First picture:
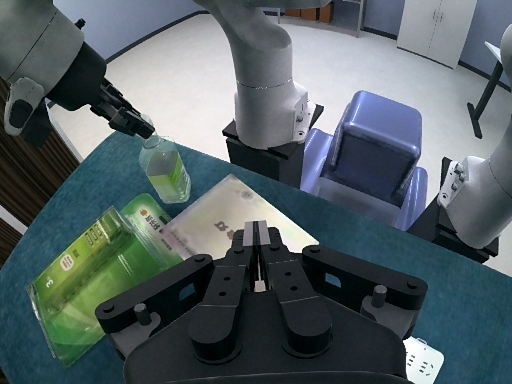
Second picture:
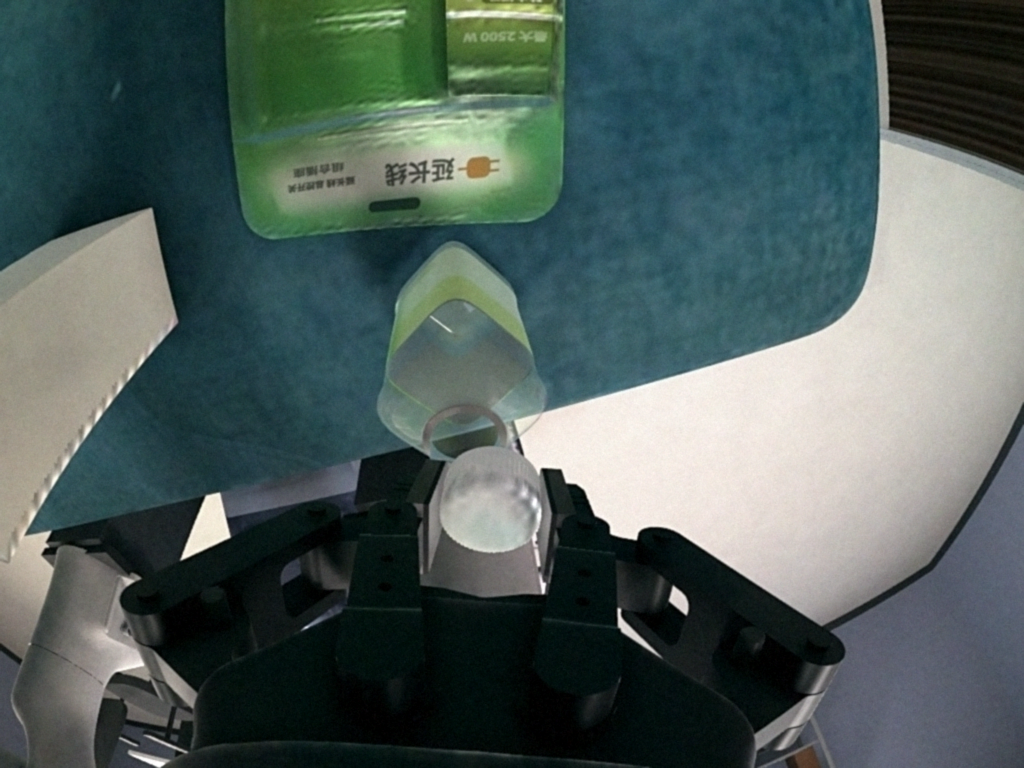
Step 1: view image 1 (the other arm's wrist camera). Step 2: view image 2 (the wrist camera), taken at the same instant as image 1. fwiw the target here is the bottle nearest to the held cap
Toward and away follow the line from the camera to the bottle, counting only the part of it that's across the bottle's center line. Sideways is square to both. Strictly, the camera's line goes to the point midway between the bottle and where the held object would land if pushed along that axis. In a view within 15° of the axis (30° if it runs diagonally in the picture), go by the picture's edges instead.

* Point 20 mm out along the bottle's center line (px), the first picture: (147, 132)
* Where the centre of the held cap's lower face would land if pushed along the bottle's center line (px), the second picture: (486, 439)
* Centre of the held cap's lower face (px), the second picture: (492, 484)
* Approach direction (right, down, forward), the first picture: [0.07, 0.58, 0.81]
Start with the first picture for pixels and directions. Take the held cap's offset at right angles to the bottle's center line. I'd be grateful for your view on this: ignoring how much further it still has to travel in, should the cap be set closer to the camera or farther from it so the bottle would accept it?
closer
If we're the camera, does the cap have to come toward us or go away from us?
toward us
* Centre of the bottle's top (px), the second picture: (465, 440)
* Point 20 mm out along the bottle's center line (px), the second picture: (468, 478)
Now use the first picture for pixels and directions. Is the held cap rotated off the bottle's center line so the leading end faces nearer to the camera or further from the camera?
Further
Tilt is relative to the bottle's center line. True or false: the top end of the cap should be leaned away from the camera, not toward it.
True
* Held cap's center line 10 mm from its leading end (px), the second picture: (491, 504)
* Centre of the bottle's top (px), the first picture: (151, 141)
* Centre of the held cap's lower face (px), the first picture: (144, 128)
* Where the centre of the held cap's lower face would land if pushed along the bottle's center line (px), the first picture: (149, 139)
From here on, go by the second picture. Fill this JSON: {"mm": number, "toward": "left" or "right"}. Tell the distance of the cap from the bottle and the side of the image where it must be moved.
{"mm": 8, "toward": "left"}
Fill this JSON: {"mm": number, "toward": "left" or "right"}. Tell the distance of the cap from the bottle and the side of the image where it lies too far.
{"mm": 8, "toward": "right"}
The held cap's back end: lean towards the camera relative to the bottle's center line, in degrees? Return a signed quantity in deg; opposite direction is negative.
8
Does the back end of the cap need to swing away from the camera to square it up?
Yes
